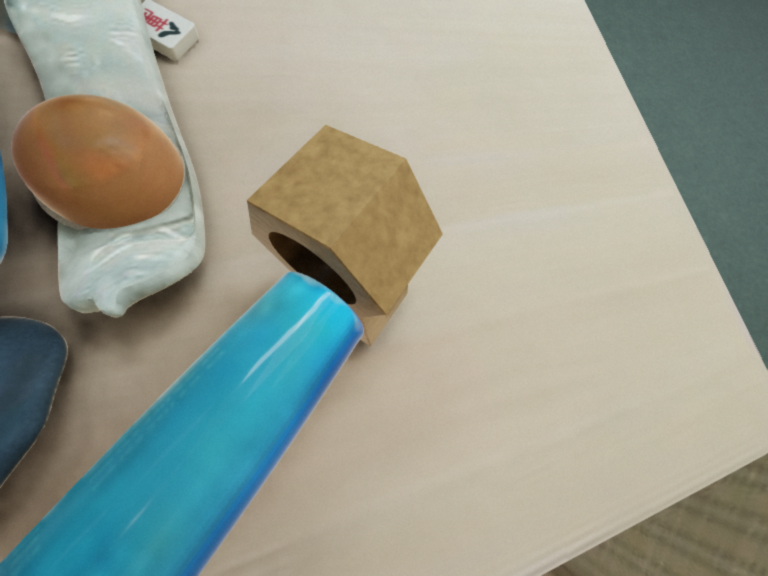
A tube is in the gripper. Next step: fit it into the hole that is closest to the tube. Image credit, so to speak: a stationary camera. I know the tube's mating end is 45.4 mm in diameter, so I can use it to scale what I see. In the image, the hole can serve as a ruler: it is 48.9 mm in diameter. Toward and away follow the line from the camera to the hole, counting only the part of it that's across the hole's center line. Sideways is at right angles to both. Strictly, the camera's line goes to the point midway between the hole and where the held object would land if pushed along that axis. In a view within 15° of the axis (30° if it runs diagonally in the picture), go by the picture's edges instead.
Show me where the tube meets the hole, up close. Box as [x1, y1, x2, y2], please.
[90, 156, 510, 576]
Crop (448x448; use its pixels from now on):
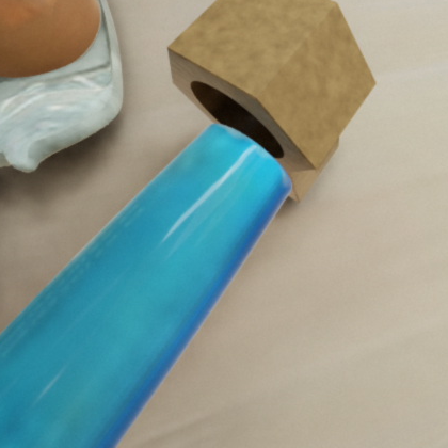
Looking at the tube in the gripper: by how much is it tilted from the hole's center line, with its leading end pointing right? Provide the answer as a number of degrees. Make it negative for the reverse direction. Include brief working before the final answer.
Leading end at [250, 158]
50 mm back along its center line: [162, 265]
If it were straight, that would be at [166, 265]
The difference has a component of 3.5 px left
At about 2.82 px/mm, that's 3.5 / 2.82 = 1.2 mm
Its tail end leans asin(1.2 / 50) = 1° that way, so its leading end points right
Final answer: +1
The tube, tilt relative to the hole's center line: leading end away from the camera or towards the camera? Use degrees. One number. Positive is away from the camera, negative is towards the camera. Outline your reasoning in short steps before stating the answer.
Leading end at [250, 158]
50 mm back along its center line: [162, 265]
If it were straight, that would be at [166, 265]
The difference has a component of 3.6 px towards the camera
At about 0.62 px/mm, that's 3.6 / 0.62 = 5.8 mm
Its tail end leans asin(5.8 / 50) = 7° that way, so its leading end points away from the camera
Final answer: +7
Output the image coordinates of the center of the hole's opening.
[237, 122]
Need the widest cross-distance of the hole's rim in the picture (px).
118 px
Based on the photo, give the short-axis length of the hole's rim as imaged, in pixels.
27 px
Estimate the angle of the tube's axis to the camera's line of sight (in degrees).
73 degrees
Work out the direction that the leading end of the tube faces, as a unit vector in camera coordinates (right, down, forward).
[0.54, -0.73, 0.43]
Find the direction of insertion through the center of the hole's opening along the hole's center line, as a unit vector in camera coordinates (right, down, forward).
[0.56, -0.76, 0.32]
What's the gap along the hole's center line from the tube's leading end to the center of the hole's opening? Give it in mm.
9.4 mm
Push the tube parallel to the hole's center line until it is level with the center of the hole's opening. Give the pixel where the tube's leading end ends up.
[264, 141]
